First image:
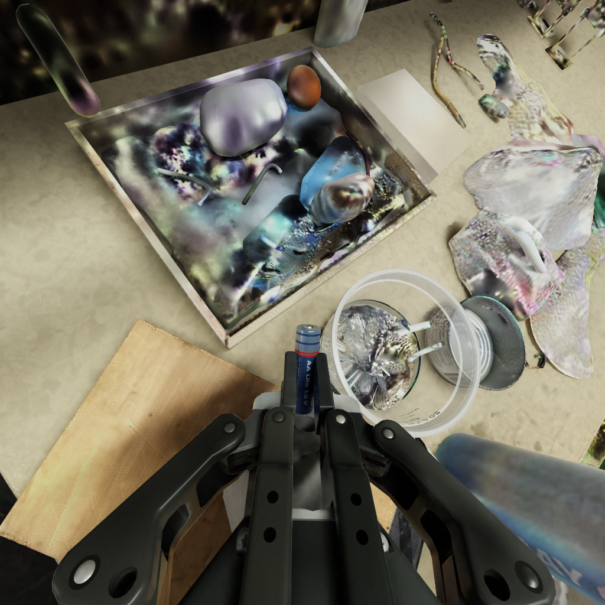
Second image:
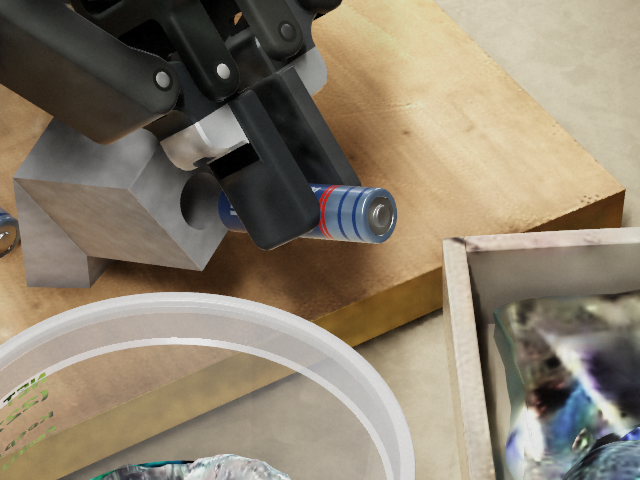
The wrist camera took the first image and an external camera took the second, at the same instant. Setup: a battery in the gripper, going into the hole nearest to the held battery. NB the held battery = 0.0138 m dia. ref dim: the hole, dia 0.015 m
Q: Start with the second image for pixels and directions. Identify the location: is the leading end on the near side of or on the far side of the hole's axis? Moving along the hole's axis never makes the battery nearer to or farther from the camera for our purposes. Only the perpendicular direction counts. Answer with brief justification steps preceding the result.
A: The second image: leading end at (234, 205), hole at (201, 201)
The first image: leading end at (301, 408), hole at (306, 423)
Let g be the gap along the axis, d the offset away from the second image's camera, and s the offset downward in the second image
s ≈ 0.1 mm
In the second image it looks 8.7 mm out along the axis: 0.68 g + 0.74 d = 8.7
In the first image it looks -4.3 mm across the axis (right is positive): -0.94 d + 0.35 s = -4.3
Solving: g = 7.8 mm, d = 4.6 mm
Answer: Far side
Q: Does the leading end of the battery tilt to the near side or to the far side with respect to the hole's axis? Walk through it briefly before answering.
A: Leading end at (234, 205)
50 mm back along its center line: (383, 216)
If it were straight, that would be at (374, 219)
The difference has a component of 8.2 px to the far side
At about 2.79 px/mm, that's 8.2 / 2.79 = 2.9 mm
Its back end leans asin(2.9 / 50) = 3° that way, so its leading end points to the near side
Answer: Near side
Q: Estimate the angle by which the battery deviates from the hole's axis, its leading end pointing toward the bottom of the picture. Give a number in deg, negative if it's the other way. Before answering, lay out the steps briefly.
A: Leading end at (234, 205)
50 mm back along its center line: (383, 216)
If it were straight, that would be at (374, 219)
The difference has a component of 4.5 px toward the top of the picture
At about 4.08 px/mm, that's 4.5 / 4.08 = 1.1 mm
Its back end leans asin(1.1 / 50) = 1° that way, so its leading end points toward the bottom of the picture
Answer: 1
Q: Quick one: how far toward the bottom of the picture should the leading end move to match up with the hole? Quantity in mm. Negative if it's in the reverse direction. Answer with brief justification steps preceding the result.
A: Leading end at (234, 205), hole at (201, 201)
Gap along the axis ≈ 7.8 mm
Pushed straight in, it lands at (214, 203)
Its miss has a component of 0.5 px toward the bottom of the picture
Scale that way ≈ 3.83 px/mm
Offset = 0.5 / 3.83 = 0.1 mm
Answer: -0.1
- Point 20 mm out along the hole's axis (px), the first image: (311, 392)
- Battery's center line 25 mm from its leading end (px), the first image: (305, 368)
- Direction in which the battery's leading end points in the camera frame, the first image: [-0.08, 0.98, 0.17]
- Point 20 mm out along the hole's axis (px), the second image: (254, 206)
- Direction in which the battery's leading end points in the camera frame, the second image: [-0.75, -0.06, 0.66]
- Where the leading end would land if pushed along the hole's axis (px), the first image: (299, 420)
